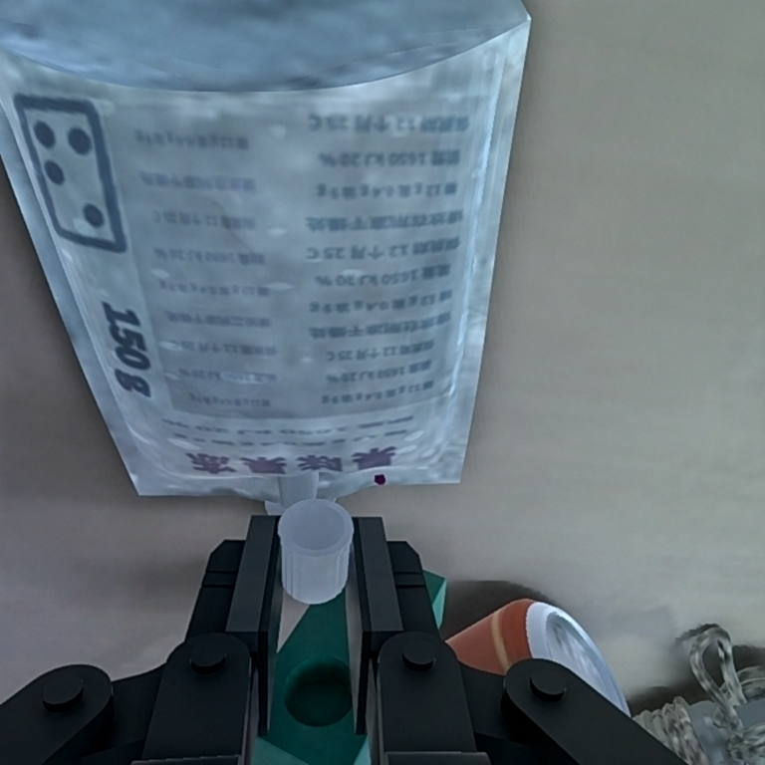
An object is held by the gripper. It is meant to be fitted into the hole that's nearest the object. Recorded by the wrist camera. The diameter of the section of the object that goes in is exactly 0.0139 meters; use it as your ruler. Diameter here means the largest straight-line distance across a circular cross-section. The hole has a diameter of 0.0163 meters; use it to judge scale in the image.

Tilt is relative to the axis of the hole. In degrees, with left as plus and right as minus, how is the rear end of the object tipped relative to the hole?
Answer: -4°

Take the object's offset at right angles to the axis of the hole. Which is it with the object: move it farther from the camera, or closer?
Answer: Move it closer to the camera, 10.9 mm.

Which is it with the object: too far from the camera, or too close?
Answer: Too far from the camera, 10.9 mm.

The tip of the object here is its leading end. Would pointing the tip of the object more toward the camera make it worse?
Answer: No

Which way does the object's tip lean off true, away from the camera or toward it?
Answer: Away

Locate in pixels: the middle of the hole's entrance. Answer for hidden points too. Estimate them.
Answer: (320,689)

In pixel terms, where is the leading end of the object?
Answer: (314,579)

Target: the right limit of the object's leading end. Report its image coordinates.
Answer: (346,577)

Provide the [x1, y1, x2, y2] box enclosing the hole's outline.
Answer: [282, 655, 357, 727]

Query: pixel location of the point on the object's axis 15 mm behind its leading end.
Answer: (315,533)

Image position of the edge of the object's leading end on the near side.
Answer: (316,607)

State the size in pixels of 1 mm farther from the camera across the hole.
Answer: 4.3

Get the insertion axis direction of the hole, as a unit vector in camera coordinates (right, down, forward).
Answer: [-0.02, 0.81, 0.58]

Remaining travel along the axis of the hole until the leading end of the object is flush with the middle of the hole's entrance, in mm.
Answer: 24.4 mm

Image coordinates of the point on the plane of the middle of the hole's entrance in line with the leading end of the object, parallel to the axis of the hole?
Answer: (318,645)

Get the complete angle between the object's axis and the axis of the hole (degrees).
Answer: 4°
